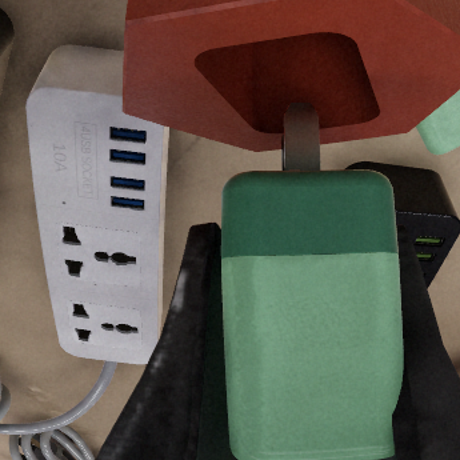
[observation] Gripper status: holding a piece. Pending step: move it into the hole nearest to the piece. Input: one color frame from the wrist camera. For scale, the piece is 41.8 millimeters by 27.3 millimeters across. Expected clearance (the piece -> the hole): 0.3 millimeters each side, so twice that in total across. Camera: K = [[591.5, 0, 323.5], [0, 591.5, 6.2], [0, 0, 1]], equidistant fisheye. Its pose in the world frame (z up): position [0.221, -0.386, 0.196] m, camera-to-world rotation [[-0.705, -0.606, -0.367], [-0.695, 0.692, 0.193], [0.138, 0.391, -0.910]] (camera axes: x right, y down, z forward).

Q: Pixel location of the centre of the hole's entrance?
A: (296, 92)

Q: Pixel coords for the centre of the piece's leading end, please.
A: (298, 115)

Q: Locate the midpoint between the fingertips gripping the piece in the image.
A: (302, 264)

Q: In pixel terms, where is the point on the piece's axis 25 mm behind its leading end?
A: (302, 243)

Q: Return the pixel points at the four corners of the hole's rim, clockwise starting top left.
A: (182, 53), (350, 26), (383, 120), (260, 136)

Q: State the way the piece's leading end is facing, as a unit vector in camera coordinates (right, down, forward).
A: [-0.05, -0.86, 0.52]

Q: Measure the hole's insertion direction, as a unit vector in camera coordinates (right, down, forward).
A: [-0.06, -0.85, 0.53]

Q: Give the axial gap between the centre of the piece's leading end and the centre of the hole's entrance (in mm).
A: 2.9

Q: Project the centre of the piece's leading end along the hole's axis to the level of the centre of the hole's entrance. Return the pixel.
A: (297, 101)

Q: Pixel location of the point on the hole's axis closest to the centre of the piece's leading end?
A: (297, 106)

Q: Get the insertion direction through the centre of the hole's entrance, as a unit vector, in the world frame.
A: [0.36, -0.44, -0.82]

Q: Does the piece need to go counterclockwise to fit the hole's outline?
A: Yes

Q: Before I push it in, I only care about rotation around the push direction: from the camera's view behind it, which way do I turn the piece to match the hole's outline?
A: Counterclockwise

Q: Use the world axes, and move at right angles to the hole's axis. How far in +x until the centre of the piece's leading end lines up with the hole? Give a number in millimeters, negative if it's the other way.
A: 2.9

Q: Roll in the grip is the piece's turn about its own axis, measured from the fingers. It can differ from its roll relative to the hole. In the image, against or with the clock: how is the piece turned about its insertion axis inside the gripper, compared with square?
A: with the clock

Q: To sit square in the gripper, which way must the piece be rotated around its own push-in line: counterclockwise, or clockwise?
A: It must be rotated counterclockwise, by 7 degrees.

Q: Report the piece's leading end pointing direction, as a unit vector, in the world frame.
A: [0.36, -0.46, -0.81]

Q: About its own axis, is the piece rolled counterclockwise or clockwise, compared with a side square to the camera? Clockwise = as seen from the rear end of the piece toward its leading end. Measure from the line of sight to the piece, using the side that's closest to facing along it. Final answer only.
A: Clockwise

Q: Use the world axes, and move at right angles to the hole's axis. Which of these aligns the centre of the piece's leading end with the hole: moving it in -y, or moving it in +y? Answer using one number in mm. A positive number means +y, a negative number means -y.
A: -2.5

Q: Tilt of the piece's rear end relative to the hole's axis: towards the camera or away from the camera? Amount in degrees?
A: 1° away

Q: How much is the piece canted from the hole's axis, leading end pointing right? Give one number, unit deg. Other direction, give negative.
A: 1

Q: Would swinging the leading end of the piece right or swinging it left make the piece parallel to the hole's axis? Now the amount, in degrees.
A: 1° left

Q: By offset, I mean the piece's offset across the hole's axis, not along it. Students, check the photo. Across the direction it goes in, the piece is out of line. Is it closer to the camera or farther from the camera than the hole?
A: Farther

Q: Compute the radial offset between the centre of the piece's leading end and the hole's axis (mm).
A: 4.6
